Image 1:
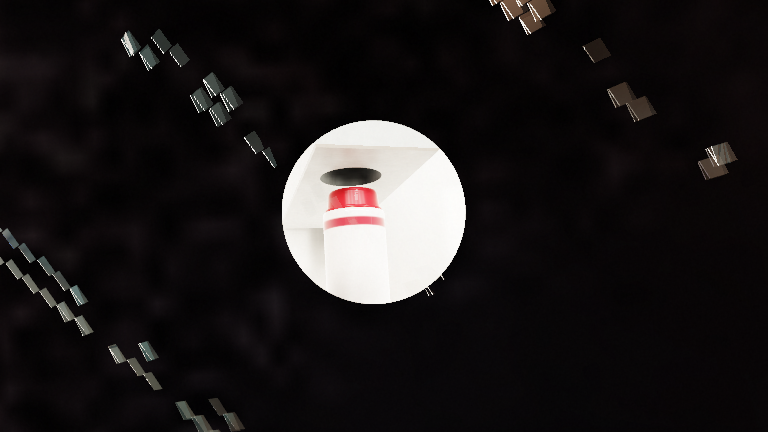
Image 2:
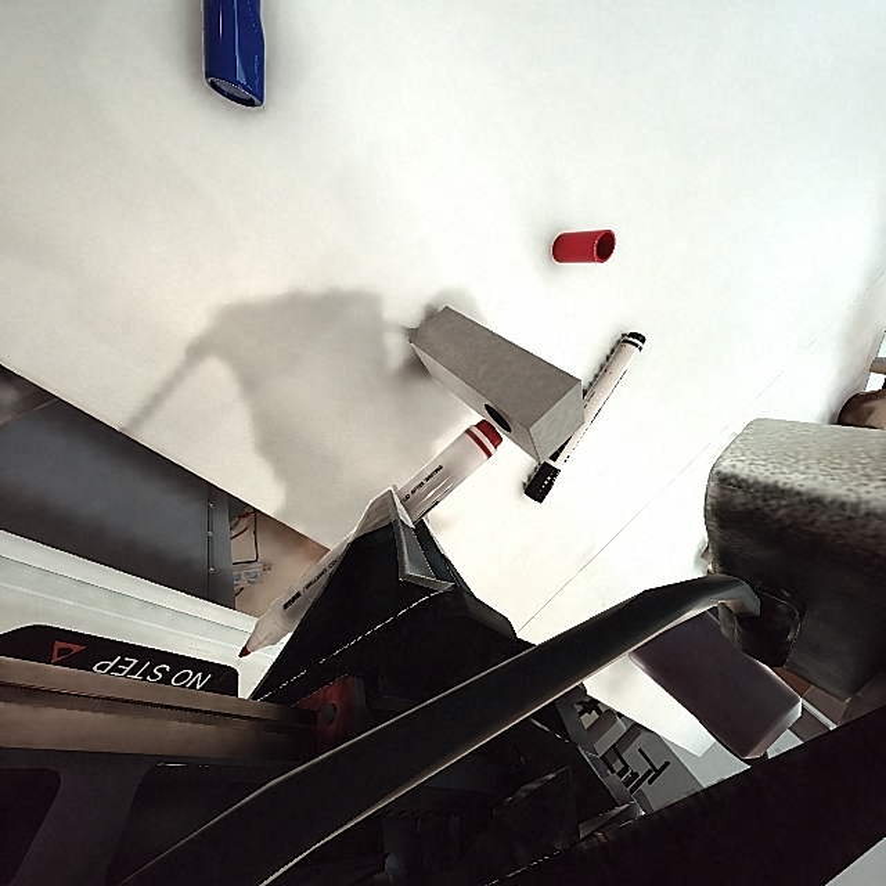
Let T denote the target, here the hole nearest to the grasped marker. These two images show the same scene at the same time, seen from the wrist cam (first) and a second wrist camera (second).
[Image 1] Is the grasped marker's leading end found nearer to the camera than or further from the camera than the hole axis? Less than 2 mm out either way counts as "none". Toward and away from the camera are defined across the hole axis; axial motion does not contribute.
Nearer
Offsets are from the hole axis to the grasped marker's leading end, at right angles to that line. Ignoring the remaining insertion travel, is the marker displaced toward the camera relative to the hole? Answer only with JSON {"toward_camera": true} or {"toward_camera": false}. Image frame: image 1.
{"toward_camera": true}
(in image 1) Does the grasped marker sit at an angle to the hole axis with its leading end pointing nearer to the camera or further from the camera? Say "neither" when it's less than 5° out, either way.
neither
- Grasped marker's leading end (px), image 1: [352, 192]
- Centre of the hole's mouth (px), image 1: [350, 177]
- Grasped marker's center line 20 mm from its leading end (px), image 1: [357, 270]
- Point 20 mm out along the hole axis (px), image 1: [355, 252]
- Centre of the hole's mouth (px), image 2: [497, 418]
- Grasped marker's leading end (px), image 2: [493, 430]
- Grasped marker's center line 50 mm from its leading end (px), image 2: [402, 511]
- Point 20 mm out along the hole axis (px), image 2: [462, 450]
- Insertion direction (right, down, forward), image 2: [0.73, -0.68, 0.05]
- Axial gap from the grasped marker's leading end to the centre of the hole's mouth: 5.0 mm
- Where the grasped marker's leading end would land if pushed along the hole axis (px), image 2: [502, 421]
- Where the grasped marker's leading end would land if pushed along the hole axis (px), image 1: [351, 173]
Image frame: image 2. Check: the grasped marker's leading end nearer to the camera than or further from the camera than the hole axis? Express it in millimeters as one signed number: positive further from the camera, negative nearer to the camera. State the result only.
-2.4
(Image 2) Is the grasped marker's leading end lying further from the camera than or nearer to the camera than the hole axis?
Nearer
